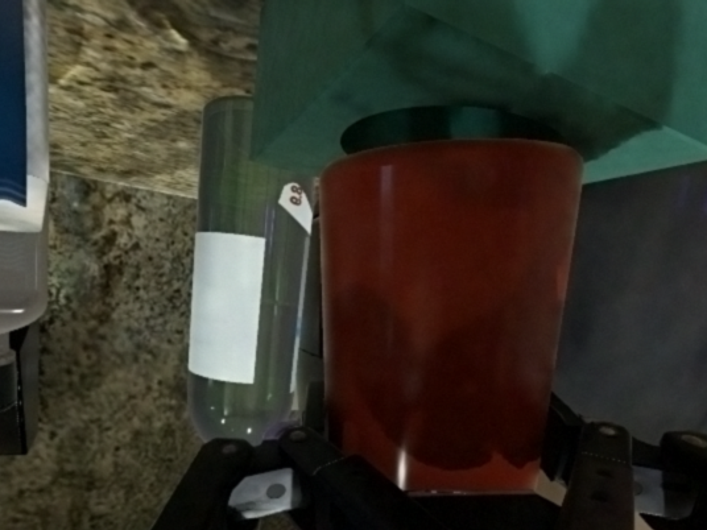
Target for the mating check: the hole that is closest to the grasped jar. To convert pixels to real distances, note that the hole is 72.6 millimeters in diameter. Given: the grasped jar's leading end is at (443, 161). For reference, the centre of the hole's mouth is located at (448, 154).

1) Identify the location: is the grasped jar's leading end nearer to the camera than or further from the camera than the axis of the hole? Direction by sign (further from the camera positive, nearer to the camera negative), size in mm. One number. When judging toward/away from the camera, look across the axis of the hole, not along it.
-22.9
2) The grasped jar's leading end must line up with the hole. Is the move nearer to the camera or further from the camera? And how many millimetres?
further, 22.9 mm
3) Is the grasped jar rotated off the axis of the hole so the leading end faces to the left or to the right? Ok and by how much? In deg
left, 6°
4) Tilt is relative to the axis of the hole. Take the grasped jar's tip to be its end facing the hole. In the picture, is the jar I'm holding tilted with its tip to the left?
Yes
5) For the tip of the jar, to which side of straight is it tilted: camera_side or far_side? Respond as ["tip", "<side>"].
["tip", "camera_side"]
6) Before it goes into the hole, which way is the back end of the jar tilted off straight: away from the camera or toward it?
The back end is tilted 9° away from the camera.
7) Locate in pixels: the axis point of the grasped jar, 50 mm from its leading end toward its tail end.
(434, 332)
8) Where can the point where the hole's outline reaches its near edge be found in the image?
(456, 105)
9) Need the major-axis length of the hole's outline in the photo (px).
229 px
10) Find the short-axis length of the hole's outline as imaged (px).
79 px
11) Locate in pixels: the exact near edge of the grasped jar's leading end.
(449, 136)
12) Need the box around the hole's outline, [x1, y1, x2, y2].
[341, 106, 569, 185]
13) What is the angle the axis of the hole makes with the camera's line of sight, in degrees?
72°
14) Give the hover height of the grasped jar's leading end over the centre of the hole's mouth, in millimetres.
9.1 mm
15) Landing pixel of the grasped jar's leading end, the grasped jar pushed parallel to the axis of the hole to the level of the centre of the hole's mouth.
(448, 127)
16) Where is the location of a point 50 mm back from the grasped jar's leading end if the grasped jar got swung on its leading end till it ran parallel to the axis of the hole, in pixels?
(416, 334)
